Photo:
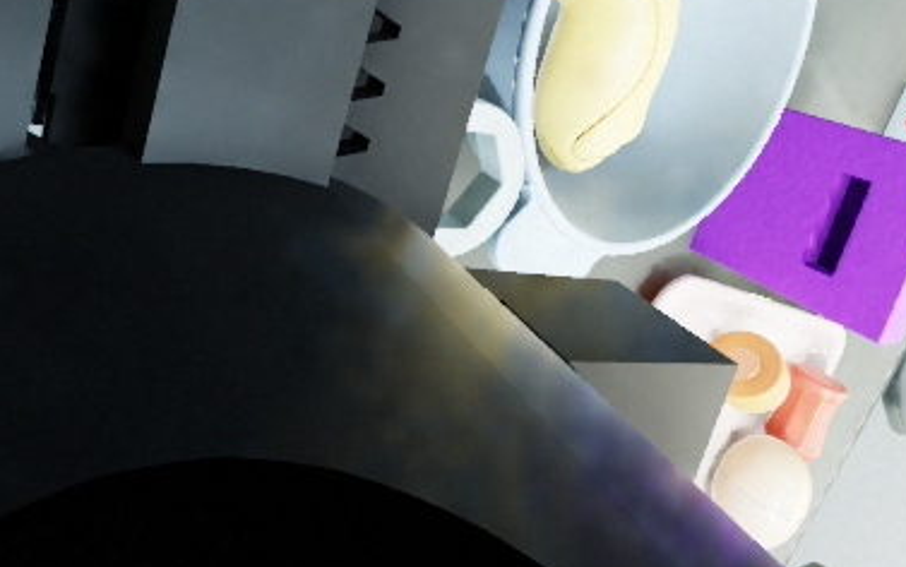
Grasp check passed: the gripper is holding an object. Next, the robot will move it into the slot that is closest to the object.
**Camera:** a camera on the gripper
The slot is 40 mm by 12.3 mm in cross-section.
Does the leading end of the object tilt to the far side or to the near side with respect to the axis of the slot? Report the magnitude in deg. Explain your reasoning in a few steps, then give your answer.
If it were straight, the object would be seen about 43° from end-on
It's seen about 48° from end-on
Its back end leans 48 - 43 = 5° to the far side, so its leading end points to the near side
Answer: Near side, 5 deg
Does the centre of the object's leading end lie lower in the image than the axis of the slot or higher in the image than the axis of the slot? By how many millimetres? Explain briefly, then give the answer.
Leading end at (509, 181), slot at (835, 223)
Gap along the axis ≈ 180.8 mm
Pushed straight in, it lands at (830, 224)
Its miss has a component of 1.3 px toward the bottom of the picture
Scale that way ≈ 2.56 px/mm
Offset = 1.3 / 2.56 = 0.5 mm
Answer: Lower, 0.5 mm
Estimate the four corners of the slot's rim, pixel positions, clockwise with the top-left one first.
(837, 170), (872, 182), (832, 277), (799, 263)
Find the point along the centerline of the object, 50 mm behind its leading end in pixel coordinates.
(331, 161)
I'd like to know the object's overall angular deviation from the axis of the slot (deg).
4 deg
